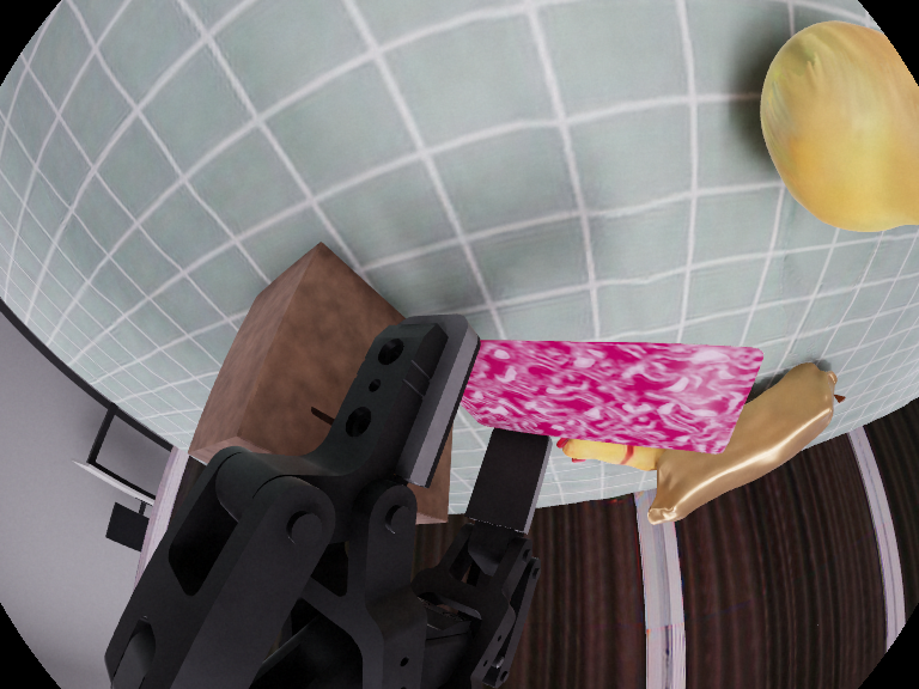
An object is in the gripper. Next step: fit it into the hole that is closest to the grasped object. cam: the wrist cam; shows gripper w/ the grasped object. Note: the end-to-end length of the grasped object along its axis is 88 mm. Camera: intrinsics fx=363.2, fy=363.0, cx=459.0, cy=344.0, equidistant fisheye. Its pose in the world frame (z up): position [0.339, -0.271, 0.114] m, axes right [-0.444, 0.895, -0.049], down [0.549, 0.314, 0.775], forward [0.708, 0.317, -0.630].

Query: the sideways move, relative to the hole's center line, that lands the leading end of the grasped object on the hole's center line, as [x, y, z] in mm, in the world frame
[3.1, 5.4, 10.7]
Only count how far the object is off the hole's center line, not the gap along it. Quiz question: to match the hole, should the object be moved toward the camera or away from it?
Toward it
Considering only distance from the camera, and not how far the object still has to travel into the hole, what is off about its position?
It is too far from the camera
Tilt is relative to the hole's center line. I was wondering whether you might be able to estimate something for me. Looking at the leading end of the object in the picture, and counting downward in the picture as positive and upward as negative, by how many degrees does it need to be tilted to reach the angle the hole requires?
+20°
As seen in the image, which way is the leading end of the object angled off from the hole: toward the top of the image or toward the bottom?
top
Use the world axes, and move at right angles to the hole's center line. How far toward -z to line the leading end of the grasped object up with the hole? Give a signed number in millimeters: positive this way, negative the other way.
-10.7
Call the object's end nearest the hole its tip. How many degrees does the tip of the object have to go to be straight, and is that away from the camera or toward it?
4°, toward the camera
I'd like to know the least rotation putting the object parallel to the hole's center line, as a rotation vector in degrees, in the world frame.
[-9, -16, 9]
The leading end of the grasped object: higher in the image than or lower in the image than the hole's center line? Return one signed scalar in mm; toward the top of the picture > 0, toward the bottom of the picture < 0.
12.3
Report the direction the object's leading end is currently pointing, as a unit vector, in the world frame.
[0.74, -0.59, -0.32]
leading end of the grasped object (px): (445, 390)
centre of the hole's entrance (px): (376, 445)
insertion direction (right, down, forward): [-0.83, 0.32, 0.46]
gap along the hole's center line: 35.5 mm
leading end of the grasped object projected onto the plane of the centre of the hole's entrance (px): (369, 413)
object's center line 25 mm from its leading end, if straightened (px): (514, 367)
